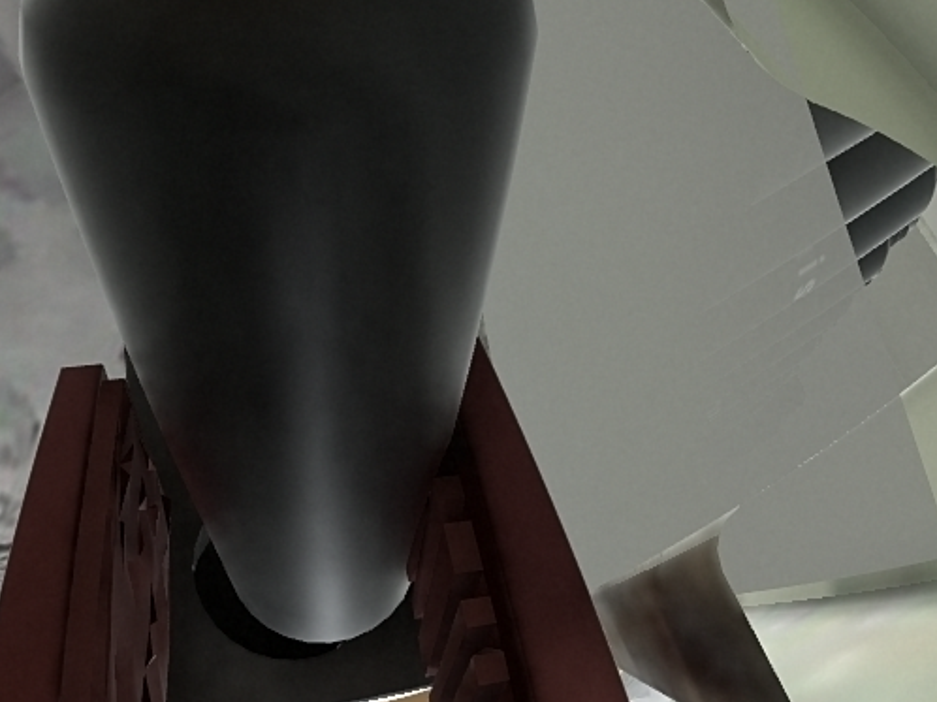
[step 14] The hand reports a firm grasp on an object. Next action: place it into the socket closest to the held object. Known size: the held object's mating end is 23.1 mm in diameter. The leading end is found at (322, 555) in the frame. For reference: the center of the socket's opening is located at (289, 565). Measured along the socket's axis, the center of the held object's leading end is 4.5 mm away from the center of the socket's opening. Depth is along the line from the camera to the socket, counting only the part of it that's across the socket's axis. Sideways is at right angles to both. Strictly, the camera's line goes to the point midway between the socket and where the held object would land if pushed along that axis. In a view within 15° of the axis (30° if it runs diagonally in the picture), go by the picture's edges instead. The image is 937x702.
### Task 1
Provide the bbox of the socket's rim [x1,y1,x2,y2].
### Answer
[193, 477, 381, 659]

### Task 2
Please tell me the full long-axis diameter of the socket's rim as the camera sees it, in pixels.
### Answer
190

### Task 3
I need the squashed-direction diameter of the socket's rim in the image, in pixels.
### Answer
179

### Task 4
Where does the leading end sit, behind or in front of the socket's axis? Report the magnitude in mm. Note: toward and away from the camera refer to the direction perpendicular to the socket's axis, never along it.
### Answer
2.0 mm behind

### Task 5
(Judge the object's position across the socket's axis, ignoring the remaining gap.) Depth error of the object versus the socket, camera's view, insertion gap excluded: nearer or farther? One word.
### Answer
farther

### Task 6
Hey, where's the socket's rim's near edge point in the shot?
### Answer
(239, 645)

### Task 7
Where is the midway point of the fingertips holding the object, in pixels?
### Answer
(276, 439)

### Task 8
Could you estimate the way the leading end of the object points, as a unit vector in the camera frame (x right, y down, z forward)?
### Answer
[0.06, 0.57, 0.82]

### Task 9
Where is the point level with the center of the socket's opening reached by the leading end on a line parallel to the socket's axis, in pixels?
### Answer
(316, 564)

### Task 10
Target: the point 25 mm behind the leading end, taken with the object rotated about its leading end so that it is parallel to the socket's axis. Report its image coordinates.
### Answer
(371, 481)

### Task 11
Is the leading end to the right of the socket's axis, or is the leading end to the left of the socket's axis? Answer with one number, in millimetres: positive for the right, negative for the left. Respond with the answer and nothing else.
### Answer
3.0

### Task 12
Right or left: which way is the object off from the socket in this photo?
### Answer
It's off to the right.

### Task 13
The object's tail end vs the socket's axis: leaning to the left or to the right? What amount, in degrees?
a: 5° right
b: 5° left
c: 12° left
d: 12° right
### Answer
c

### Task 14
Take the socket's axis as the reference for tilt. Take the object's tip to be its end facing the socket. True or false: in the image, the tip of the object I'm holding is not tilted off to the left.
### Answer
True
